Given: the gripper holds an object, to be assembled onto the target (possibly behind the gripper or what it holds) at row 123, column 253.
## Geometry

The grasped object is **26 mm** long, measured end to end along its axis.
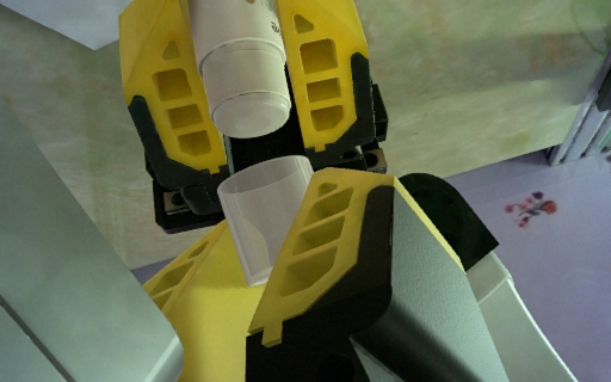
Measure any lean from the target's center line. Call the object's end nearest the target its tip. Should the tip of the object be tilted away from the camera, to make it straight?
Yes
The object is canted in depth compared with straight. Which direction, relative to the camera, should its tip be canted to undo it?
Away from the camera
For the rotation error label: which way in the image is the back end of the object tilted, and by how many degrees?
Right, 7.9°
